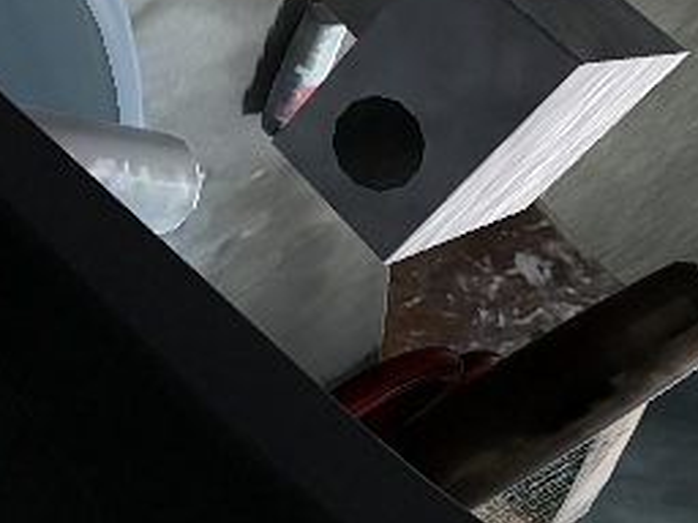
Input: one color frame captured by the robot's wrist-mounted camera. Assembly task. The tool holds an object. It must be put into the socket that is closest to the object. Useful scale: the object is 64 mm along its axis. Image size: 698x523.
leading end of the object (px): (173, 184)
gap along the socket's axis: 34.4 mm
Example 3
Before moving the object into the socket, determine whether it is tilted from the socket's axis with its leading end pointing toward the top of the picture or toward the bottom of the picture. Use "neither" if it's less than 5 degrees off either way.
down
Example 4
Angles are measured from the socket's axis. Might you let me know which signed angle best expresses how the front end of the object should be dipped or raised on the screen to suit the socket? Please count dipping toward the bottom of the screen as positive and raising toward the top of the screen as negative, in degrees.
-13°
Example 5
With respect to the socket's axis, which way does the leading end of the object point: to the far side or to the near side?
near side
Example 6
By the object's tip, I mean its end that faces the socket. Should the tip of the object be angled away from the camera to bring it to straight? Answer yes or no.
yes
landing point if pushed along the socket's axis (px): (376, 143)
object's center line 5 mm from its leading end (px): (123, 177)
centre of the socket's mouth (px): (377, 143)
